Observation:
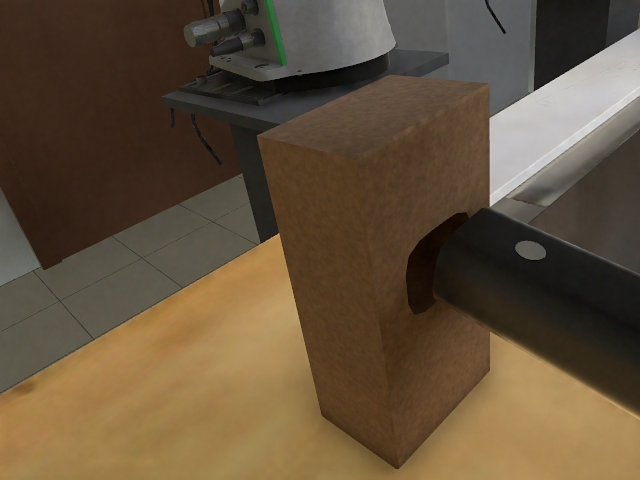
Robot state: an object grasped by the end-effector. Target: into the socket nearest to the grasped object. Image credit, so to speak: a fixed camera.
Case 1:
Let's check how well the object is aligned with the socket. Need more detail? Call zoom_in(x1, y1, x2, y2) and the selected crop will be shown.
zoom_in(250, 80, 640, 470)
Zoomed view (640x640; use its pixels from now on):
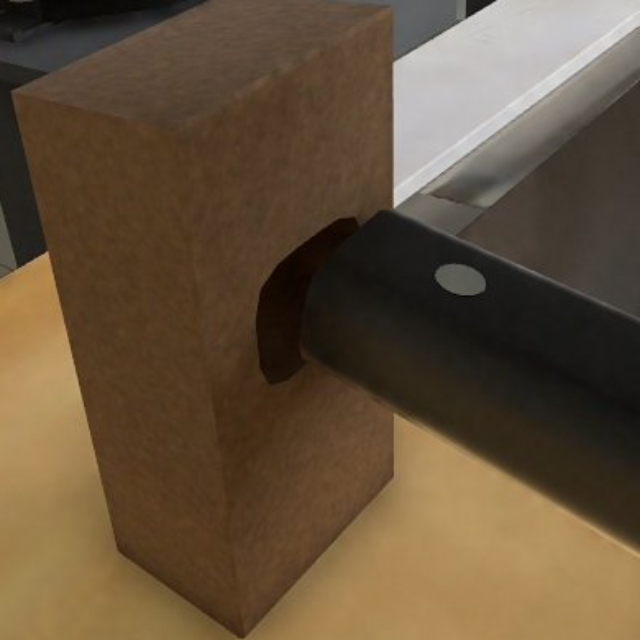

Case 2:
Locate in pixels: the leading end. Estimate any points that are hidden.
[343, 281]

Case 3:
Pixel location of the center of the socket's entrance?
[313, 299]

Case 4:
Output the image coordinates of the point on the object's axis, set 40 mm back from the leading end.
[597, 409]

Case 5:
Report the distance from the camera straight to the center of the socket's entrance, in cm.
14.4 cm

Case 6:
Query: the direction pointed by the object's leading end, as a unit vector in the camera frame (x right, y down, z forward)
[-0.70, -0.42, 0.57]

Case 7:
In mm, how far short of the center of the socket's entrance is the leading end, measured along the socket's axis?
2 mm

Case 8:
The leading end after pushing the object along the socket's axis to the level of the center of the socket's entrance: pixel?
[335, 278]

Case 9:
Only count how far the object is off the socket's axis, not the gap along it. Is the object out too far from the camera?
Yes

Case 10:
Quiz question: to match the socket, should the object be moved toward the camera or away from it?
Toward it

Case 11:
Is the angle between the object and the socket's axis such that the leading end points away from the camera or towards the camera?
Towards

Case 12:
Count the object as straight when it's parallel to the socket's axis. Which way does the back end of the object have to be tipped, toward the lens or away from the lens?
Toward the lens

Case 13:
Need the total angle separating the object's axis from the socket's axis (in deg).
10.1°
